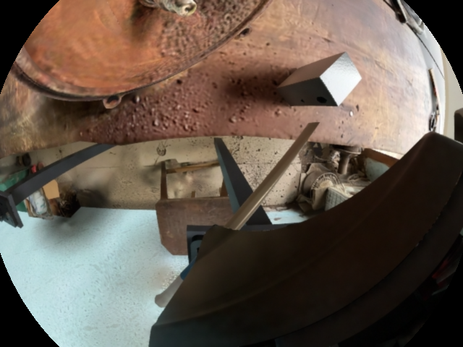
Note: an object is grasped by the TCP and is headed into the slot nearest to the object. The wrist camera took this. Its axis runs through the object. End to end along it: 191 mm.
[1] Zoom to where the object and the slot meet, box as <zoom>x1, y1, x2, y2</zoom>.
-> <zoom>260, 90, 360, 190</zoom>
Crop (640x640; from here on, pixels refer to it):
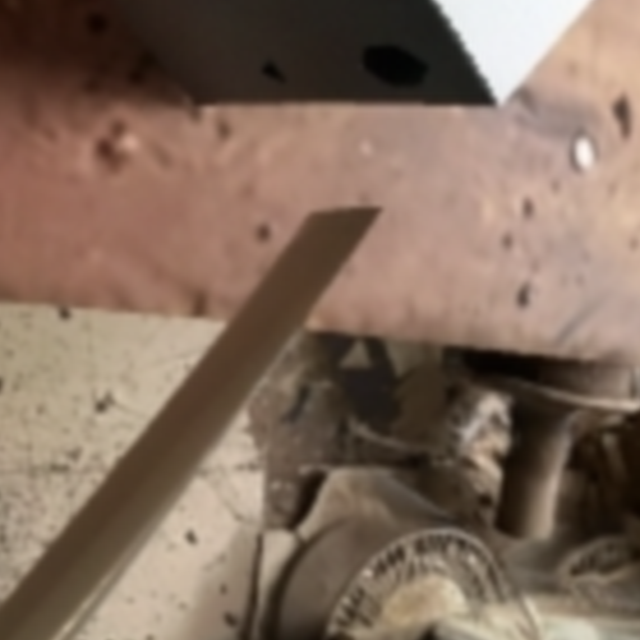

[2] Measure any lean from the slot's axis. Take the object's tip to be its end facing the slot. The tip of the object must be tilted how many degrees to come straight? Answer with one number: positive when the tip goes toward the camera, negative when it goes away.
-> +11°

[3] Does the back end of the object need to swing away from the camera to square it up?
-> Yes

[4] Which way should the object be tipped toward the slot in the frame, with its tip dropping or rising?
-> dropping

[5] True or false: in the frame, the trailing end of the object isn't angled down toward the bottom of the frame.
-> False
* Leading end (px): [345, 210]
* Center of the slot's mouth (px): [393, 66]
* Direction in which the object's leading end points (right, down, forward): [0.64, -0.77, 0.06]
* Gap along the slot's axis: 18 mm
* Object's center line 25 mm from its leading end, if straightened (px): [210, 352]
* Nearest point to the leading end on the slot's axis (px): [304, 159]
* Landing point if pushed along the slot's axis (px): [432, 116]
